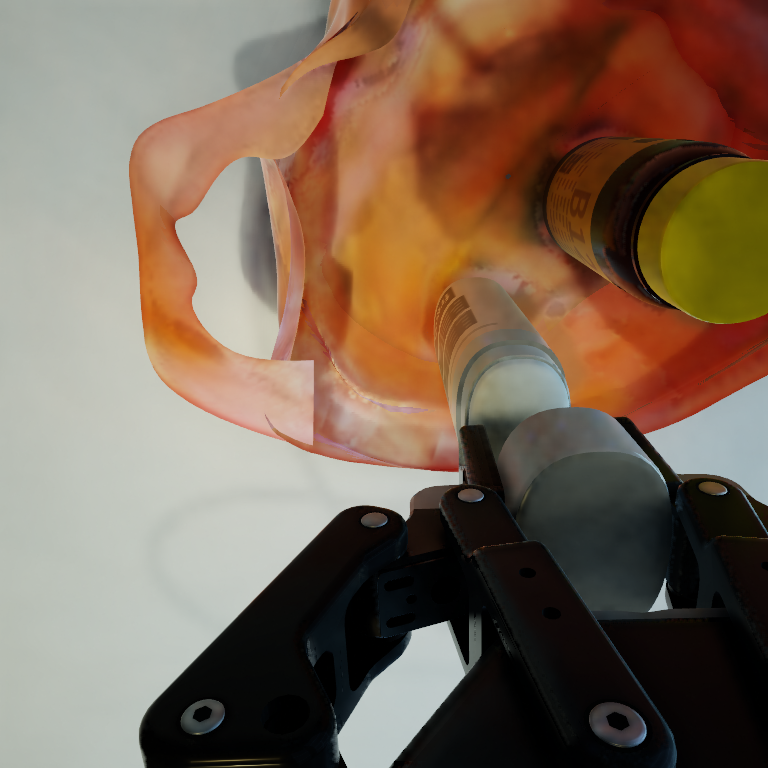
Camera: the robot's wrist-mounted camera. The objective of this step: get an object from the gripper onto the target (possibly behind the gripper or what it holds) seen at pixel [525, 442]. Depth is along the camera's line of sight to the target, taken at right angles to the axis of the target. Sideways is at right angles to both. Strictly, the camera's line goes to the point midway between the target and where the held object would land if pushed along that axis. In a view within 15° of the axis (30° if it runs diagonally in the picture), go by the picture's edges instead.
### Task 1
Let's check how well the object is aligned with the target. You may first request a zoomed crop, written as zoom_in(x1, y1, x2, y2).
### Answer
zoom_in(400, 360, 710, 670)
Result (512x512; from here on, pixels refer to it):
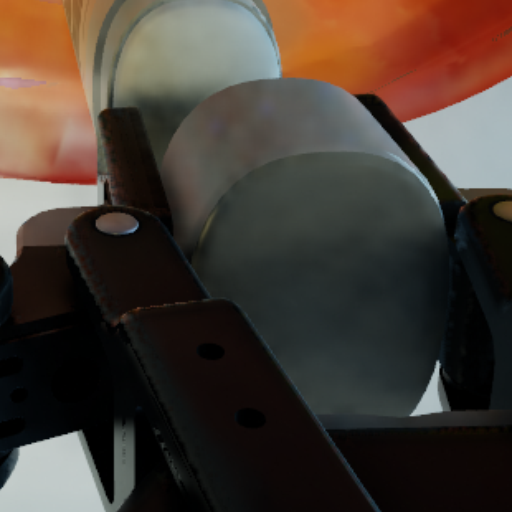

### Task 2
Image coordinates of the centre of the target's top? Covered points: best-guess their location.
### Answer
[207, 136]

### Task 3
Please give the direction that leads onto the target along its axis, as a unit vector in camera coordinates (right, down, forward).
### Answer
[-0.01, -0.35, 0.94]

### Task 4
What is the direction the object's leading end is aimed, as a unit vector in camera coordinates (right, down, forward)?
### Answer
[0.00, -0.34, 0.94]

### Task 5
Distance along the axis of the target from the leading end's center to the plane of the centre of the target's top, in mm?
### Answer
25.1 mm

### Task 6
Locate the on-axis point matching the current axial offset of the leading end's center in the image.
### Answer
[246, 217]

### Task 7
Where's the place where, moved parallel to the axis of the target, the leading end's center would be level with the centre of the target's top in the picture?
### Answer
[227, 145]

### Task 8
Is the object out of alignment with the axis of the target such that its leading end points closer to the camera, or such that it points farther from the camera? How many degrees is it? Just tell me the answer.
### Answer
Farther, 1 degree

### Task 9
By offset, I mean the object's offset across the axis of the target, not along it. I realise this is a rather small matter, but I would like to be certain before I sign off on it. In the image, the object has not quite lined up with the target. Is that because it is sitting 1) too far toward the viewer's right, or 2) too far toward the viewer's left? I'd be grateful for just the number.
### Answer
1

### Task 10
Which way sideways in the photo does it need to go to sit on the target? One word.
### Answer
left

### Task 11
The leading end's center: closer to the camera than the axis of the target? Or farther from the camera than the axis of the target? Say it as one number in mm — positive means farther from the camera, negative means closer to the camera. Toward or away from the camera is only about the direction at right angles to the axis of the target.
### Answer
3.0
